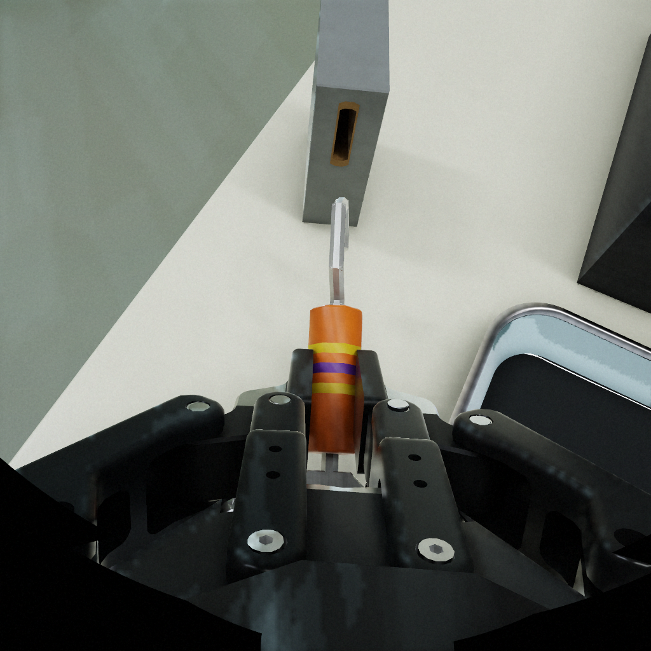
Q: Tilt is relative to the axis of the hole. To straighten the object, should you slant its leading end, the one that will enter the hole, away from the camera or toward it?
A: away
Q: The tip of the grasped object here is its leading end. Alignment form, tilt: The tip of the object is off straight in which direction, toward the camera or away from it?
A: The tip is off straight by 12° toward the camera.
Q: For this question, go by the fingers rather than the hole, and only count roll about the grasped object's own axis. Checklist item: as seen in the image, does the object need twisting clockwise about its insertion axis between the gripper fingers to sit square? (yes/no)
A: Yes
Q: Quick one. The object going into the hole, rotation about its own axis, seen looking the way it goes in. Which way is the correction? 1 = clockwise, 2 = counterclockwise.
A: 1
